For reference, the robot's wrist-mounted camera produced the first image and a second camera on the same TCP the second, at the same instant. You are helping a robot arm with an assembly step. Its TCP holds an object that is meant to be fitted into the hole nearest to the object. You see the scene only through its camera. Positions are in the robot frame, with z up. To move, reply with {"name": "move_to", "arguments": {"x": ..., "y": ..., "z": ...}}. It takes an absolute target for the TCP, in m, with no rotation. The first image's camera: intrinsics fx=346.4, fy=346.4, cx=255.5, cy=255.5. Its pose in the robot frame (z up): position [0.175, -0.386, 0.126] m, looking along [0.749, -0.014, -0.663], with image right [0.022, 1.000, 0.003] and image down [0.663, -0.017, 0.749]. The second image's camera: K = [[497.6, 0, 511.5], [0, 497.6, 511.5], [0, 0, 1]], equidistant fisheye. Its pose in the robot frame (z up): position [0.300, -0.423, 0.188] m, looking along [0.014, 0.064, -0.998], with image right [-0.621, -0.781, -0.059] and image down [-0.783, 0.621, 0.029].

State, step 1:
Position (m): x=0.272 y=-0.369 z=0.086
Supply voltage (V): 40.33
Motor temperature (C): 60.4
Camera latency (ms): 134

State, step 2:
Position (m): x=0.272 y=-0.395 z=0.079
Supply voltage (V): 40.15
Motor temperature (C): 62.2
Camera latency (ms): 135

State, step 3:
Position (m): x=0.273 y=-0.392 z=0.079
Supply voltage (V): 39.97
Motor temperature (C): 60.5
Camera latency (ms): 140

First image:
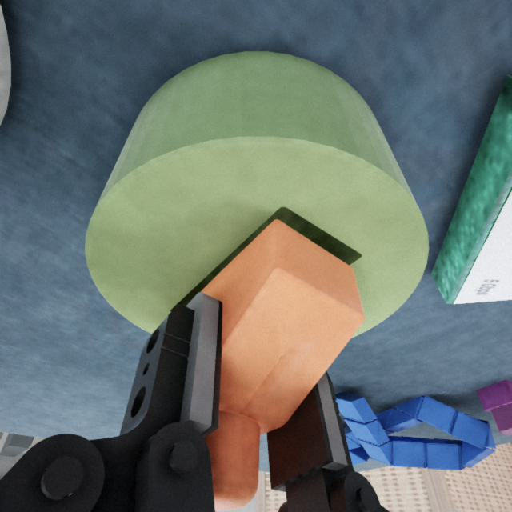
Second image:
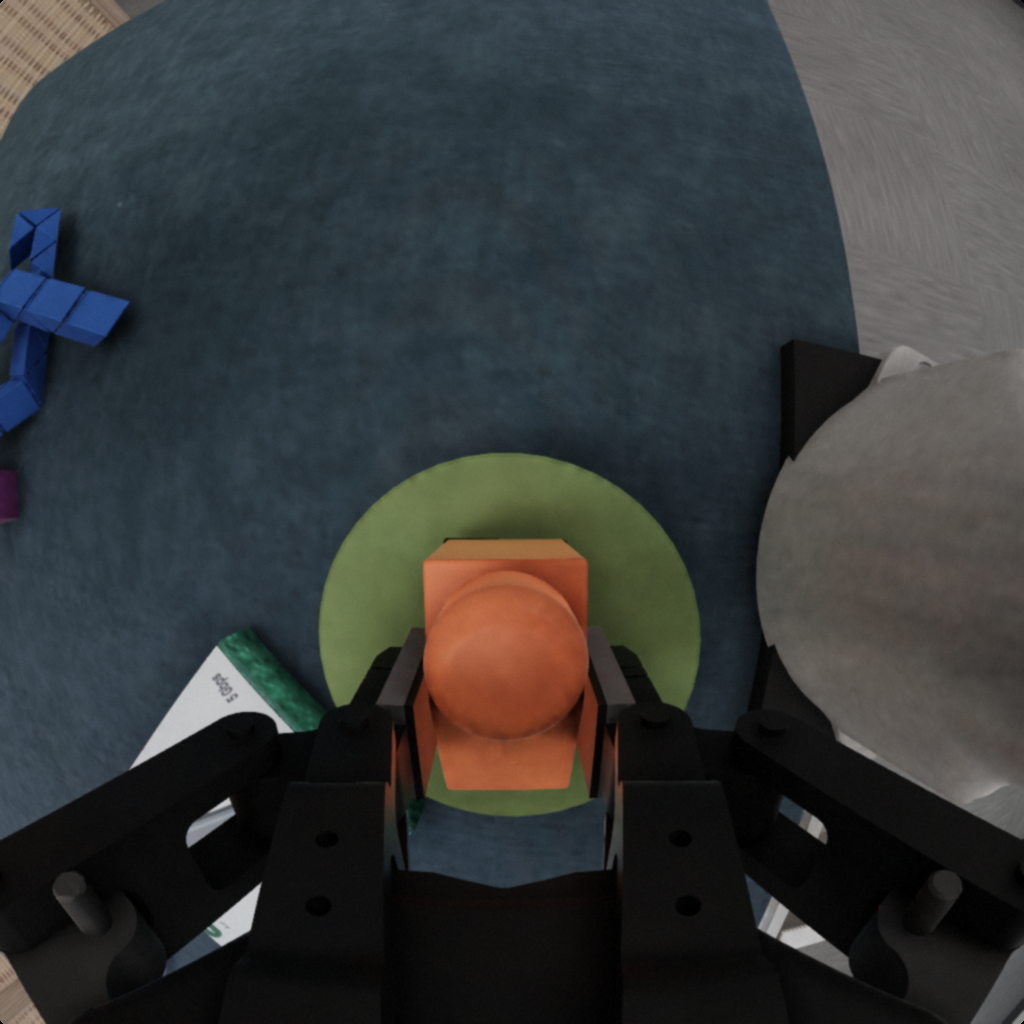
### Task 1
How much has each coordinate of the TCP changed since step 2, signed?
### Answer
x=0.001 y=0.003 z=0.000
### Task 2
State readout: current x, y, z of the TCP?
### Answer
x=0.273 y=-0.392 z=0.079
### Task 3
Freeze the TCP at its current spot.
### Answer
{"name": "move_to", "arguments": {"x": 0.273, "y": -0.392, "z": 0.079}}
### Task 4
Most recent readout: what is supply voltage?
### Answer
39.97 V
